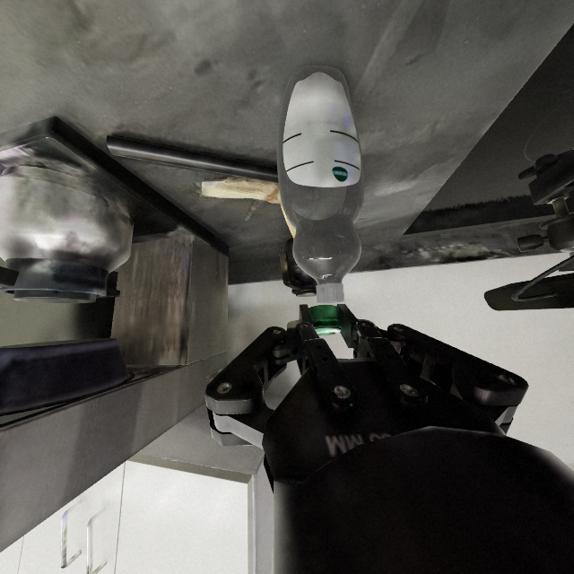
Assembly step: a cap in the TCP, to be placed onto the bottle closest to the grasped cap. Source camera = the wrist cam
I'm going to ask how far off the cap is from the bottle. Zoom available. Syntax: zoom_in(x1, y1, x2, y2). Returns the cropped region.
zoom_in(280, 250, 380, 350)
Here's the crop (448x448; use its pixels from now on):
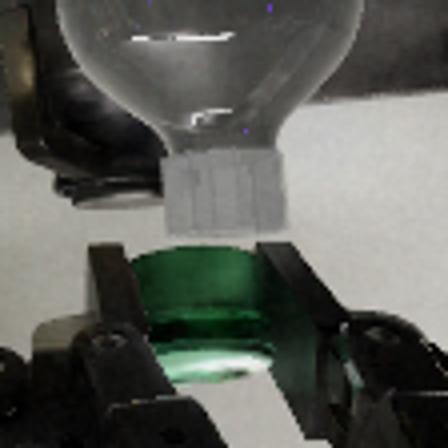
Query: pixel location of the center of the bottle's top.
(228, 234)
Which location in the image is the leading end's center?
(186, 271)
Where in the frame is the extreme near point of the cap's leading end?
(181, 244)
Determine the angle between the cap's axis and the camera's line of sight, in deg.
70.9
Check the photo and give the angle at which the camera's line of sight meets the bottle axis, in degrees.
85.7
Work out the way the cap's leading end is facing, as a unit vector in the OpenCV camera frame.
[-0.03, -0.89, 0.45]
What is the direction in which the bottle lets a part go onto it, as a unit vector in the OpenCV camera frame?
[-0.04, -0.98, 0.17]
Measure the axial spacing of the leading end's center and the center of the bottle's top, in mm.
7
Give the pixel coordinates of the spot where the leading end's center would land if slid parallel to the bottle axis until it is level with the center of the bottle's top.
(184, 237)
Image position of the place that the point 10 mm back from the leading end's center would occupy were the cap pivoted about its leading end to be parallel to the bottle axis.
(190, 321)
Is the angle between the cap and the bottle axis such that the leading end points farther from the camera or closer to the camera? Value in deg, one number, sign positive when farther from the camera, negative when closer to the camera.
17.0
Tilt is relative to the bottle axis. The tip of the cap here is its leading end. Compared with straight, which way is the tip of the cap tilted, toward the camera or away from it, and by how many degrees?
Away from the camera, 17.0°
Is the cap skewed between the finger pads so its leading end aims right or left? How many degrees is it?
0.2 degrees left
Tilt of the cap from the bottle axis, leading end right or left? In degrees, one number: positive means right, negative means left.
-3.0
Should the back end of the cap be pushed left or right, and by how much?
Left, 3.0°
